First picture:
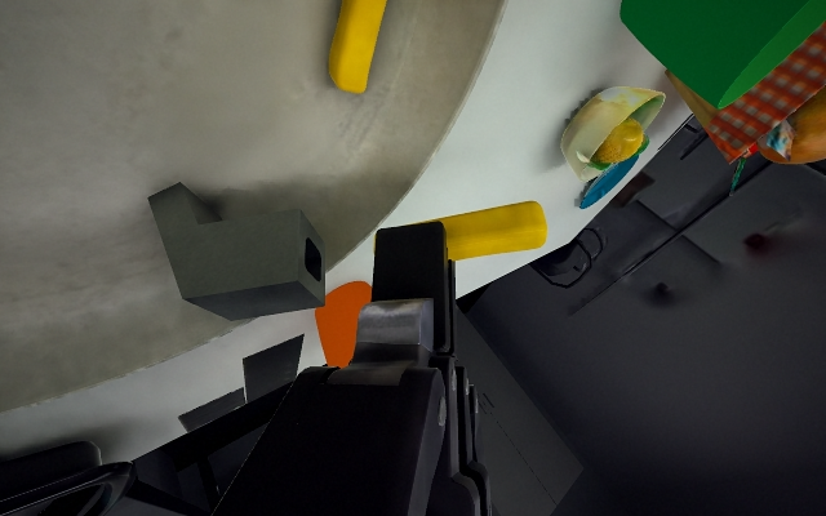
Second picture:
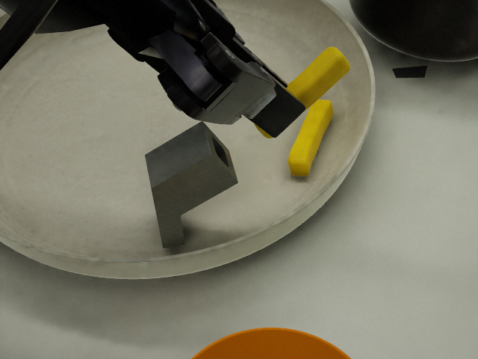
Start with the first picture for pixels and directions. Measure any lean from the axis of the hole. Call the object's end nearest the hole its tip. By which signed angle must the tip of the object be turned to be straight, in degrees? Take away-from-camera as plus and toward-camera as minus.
-12°
